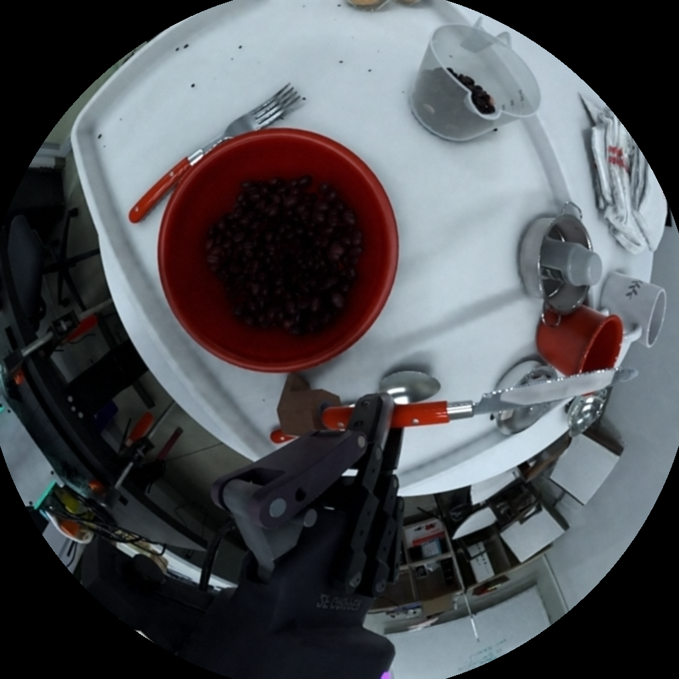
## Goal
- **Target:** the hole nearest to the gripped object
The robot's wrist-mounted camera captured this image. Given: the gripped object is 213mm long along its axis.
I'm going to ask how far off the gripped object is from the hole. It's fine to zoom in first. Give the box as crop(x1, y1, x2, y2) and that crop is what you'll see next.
crop(280, 350, 430, 500)
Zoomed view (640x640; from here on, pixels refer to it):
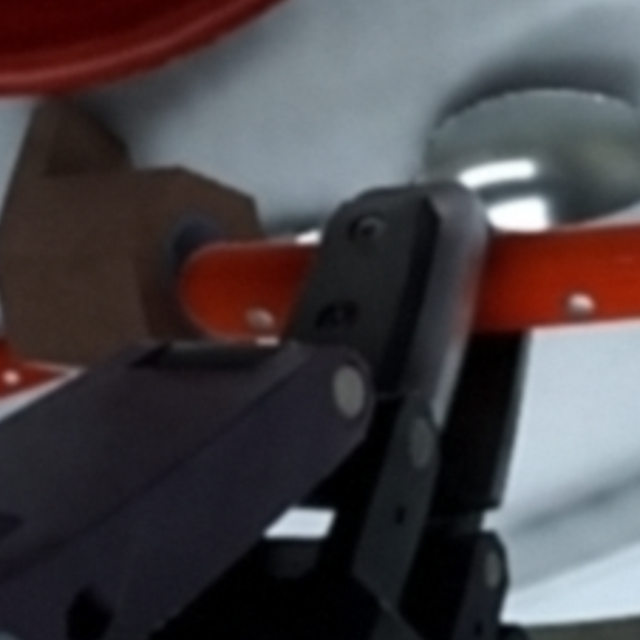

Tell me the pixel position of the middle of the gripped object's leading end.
(188, 292)

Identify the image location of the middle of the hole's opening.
(209, 280)

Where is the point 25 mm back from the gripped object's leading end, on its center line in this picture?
(319, 290)

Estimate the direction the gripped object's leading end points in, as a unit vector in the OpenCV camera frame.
[-0.84, 0.18, 0.51]

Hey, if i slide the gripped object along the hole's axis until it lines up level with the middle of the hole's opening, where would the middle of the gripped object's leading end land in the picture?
(176, 292)

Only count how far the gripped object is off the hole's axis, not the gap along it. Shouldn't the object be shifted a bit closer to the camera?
No

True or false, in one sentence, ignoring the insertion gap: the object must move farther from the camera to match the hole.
True, it must move farther from the camera.

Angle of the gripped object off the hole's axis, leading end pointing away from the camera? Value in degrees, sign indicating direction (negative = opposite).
-4

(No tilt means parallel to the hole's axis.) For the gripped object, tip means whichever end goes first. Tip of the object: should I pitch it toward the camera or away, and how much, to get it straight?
Away, 4°

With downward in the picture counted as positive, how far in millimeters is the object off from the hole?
+2.2 mm
